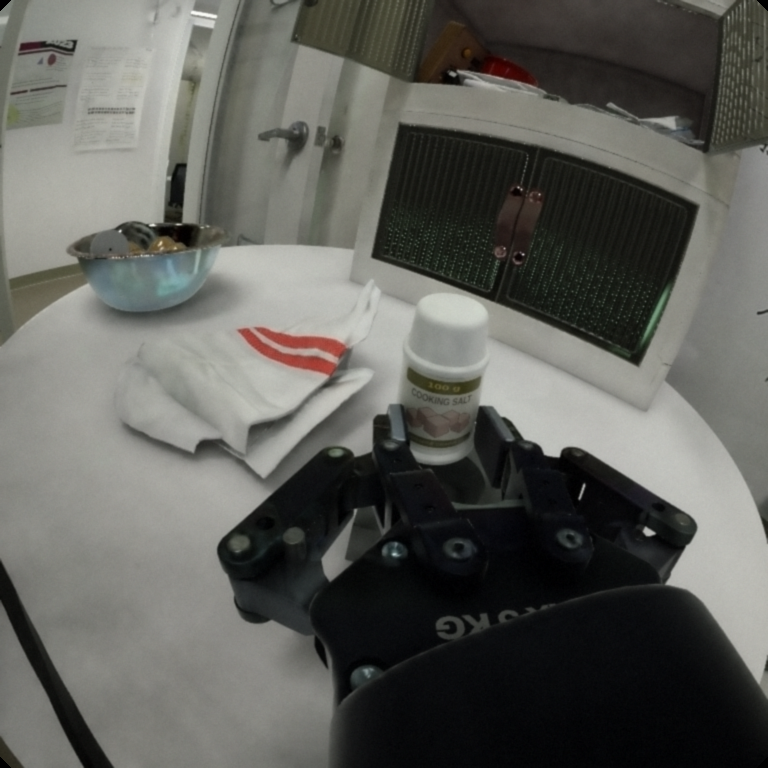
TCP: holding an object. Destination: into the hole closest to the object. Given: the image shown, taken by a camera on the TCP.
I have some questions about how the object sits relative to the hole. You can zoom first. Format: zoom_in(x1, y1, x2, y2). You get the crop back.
zoom_in(210, 220, 560, 570)
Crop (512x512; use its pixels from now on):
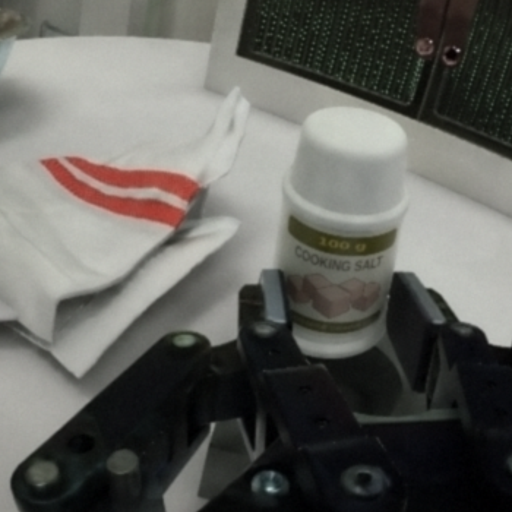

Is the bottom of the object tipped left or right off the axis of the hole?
right

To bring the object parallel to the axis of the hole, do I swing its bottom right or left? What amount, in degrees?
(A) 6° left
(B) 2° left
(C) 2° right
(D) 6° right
A
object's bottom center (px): (324,310)
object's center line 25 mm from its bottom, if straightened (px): (344,250)
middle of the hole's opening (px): (338,373)
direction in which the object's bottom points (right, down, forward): [-0.04, 0.80, 0.60]

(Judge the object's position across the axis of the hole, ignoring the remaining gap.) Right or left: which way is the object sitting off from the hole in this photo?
left

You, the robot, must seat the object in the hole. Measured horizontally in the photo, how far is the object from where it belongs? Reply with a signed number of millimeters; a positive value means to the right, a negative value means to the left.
-12.1 mm

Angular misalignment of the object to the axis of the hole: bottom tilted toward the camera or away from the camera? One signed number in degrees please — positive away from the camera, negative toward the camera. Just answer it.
9
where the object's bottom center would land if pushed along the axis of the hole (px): (311,349)
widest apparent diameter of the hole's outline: 137 px
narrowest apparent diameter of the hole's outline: 91 px

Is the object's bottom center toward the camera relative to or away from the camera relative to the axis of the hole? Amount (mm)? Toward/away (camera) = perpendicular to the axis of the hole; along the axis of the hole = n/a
7.3 mm away
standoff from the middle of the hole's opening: 18.3 mm
